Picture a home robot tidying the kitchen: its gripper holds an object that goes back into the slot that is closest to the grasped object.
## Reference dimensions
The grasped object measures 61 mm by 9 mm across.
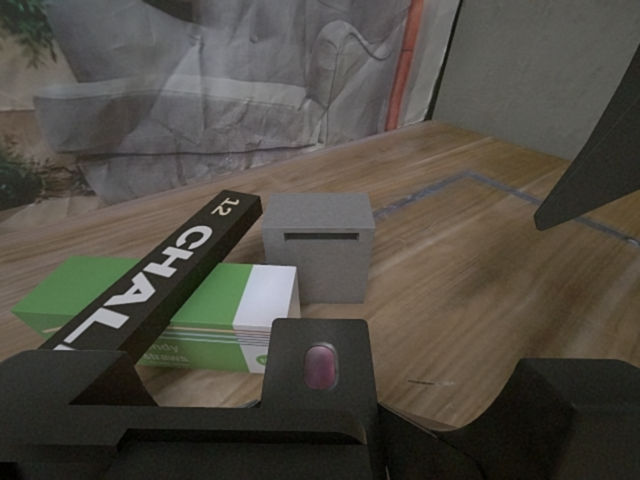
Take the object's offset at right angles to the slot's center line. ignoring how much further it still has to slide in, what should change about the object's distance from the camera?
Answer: make it closer

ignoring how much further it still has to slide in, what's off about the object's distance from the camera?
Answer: it's too far

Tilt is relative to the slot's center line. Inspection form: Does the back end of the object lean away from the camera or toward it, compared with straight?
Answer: The back end leans 3° away from the camera.

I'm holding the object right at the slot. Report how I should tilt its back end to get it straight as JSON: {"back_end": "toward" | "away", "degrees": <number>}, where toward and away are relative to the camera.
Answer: {"back_end": "toward", "degrees": 3}

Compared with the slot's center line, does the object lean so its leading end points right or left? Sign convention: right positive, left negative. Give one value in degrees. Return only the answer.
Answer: 0

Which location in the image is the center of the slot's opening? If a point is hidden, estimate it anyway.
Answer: x=321, y=237

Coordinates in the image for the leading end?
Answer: x=319, y=321

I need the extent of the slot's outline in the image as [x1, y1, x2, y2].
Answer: [283, 232, 359, 243]

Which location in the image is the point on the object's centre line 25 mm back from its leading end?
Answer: x=319, y=360

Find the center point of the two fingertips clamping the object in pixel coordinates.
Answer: x=317, y=408

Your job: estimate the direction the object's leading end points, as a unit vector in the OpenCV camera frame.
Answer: [0.01, -0.69, 0.72]

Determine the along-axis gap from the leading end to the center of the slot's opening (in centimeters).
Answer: 7.5

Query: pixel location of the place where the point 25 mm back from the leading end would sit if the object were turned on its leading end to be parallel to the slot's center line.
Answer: x=319, y=359

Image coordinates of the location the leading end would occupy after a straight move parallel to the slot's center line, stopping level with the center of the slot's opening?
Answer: x=321, y=246
